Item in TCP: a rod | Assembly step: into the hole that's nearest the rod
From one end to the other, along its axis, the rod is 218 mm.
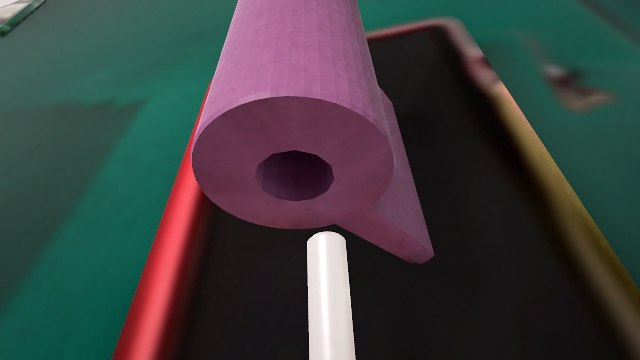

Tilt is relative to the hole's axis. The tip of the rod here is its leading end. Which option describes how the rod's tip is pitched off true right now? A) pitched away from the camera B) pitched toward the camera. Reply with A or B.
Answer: B
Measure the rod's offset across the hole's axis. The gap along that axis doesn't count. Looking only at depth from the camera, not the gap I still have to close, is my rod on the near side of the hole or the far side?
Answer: It's on the far side.
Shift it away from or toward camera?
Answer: Toward
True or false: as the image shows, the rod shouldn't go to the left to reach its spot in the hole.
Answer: False
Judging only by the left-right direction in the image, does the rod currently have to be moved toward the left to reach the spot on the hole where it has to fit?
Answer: Yes
